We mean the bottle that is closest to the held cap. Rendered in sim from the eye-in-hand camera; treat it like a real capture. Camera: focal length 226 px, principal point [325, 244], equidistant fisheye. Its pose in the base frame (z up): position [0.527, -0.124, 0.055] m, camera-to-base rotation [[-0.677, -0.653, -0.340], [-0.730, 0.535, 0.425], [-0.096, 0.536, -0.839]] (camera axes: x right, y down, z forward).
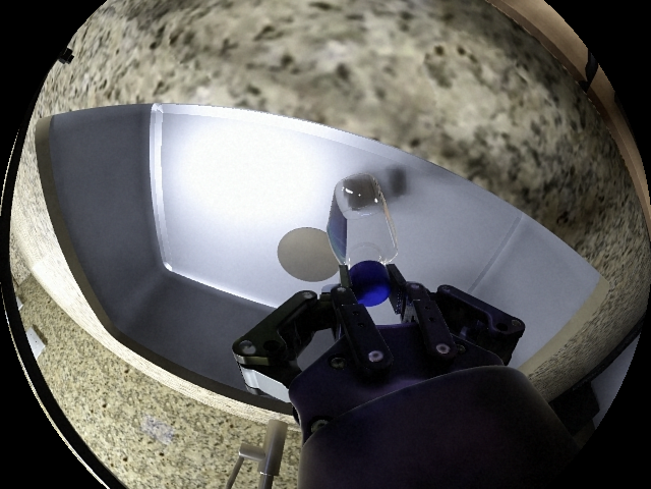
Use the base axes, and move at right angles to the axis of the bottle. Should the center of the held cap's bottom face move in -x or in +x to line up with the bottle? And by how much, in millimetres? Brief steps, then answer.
Move right ≈ -0.6 mm, along [-0.55, -0.84, 0.00]
Move away from the camera ≈ -1.6 mm, along [-0.84, 0.55, 0.00]
x: -0.6 × -0.55 + -1.6 × -0.84 = 1.7 mm
Final answer: +x, 1.7 mm

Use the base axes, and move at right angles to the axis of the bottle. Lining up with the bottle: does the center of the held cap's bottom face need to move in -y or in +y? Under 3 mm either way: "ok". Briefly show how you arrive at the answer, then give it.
Move right ≈ -0.6 mm, along [-0.55, -0.84, 0.00]
Move away from the camera ≈ -1.6 mm, along [-0.84, 0.55, 0.00]
y: -0.6 × -0.84 + -1.6 × 0.55 = -0.4 mm
Final answer: ok

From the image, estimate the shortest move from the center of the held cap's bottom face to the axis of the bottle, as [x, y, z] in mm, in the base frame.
[1.6, -0.4, 0.0]

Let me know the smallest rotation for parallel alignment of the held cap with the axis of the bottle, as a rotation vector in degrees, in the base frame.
[-2, 6, 0]

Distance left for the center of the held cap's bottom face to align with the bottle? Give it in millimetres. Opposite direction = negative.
0.6

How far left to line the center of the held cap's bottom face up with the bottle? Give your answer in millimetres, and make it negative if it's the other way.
0.6
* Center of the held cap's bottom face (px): [367, 275]
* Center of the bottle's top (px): [365, 262]
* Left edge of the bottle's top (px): [346, 263]
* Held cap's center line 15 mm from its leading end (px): [370, 290]
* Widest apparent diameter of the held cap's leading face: 41 px
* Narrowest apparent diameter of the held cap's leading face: 29 px
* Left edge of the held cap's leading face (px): [346, 278]
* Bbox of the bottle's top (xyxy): [346, 246, 383, 276]
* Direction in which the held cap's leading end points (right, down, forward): [0.00, -0.59, 0.81]
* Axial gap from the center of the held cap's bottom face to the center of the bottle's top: 14.6 mm
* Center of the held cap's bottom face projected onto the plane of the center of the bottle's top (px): [366, 263]
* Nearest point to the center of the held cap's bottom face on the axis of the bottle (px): [366, 274]
